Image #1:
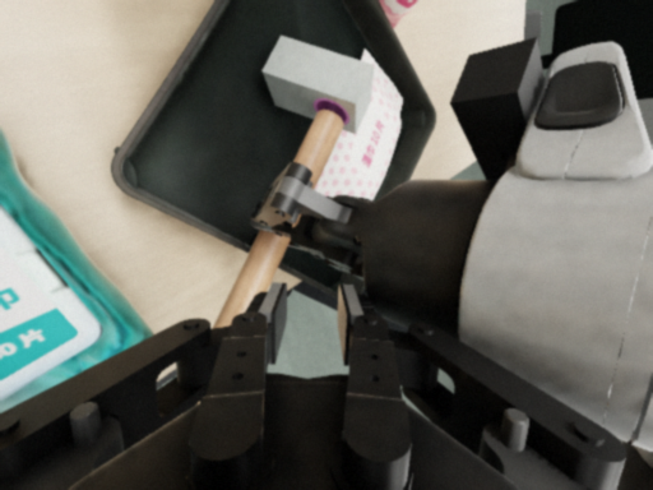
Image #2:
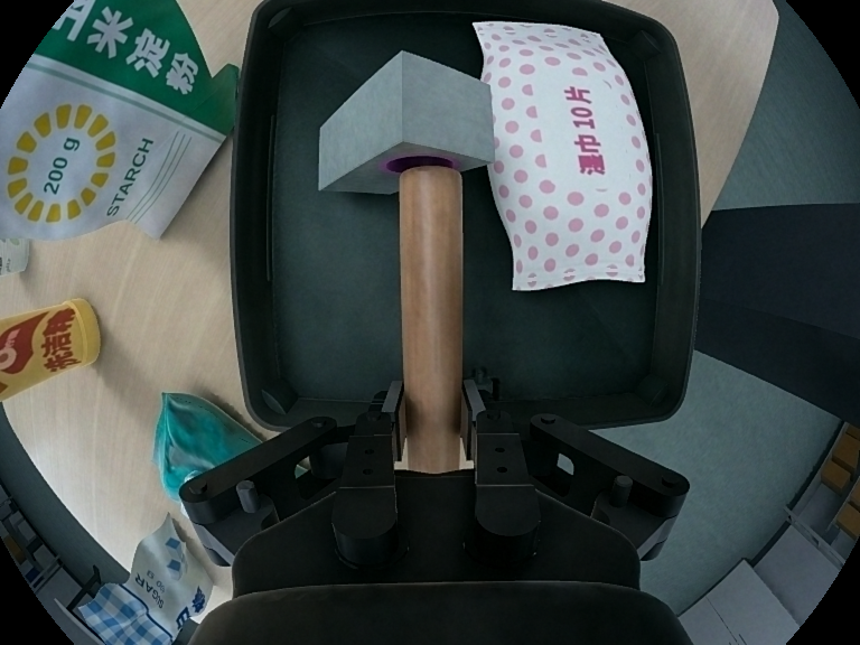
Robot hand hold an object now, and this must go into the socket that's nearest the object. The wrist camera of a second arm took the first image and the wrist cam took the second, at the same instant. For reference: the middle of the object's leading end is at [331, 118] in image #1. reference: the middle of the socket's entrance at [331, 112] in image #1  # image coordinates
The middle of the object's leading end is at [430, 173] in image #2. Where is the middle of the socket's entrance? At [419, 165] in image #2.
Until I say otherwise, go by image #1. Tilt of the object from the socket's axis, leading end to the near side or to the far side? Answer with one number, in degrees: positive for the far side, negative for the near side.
1
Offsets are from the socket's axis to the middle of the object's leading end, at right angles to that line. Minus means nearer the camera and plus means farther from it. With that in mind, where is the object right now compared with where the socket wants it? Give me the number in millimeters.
+4.8 mm
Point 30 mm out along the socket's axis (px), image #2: [421, 238]
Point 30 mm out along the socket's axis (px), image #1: [316, 143]
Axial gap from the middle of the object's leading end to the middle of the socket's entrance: 2.5 mm
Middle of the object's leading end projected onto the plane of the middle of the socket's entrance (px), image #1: [332, 116]
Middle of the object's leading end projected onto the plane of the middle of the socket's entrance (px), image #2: [430, 167]
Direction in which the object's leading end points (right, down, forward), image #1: [0.40, -0.90, 0.17]
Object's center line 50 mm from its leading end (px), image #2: [432, 293]
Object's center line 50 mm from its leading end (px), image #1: [306, 169]
